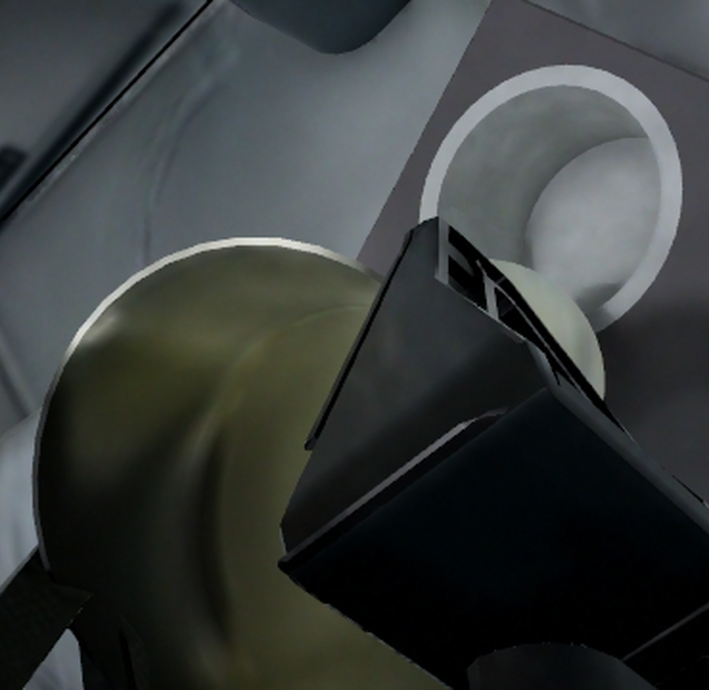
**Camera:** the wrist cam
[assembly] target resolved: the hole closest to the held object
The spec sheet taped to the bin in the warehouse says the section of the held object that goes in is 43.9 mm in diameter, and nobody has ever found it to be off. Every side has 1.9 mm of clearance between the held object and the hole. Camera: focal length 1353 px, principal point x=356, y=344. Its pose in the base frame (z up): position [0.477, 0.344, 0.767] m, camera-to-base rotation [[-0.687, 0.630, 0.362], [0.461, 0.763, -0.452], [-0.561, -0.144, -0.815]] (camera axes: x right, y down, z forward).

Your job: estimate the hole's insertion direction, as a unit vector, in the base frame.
[0.00, 0.00, -1.00]
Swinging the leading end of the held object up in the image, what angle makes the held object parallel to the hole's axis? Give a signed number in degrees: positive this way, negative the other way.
-10
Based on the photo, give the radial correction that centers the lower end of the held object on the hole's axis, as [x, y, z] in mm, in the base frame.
[-24.9, -24.9, 0.0]
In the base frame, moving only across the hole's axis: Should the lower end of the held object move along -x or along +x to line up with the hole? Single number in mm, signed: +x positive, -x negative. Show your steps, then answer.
Move down in the image ≈ -34.2 mm, along [0.86, 0.51, 0.00]
Move farther from the camera ≈ 8.6 mm, along [0.51, -0.86, 0.00]
x: -34.2 × 0.86 + 8.6 × 0.51 = -25.0 mm
Final answer: -25.0
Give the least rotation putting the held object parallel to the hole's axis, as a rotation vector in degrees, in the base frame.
[21, 1, 0]
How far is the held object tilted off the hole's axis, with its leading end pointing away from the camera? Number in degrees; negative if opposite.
19
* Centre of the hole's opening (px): x=542, y=205
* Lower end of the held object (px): x=484, y=378
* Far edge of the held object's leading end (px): x=375, y=341
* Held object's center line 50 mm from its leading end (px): x=399, y=430
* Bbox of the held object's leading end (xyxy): [372, 259, 604, 494]
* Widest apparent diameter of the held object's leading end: 240 px
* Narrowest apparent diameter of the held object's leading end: 227 px
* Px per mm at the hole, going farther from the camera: 4.5
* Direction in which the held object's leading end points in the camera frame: [0.34, -0.13, 0.93]
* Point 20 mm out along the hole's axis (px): x=493, y=180
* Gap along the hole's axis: 11.9 mm
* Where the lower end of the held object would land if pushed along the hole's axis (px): x=514, y=386
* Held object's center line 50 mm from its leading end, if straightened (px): x=327, y=338
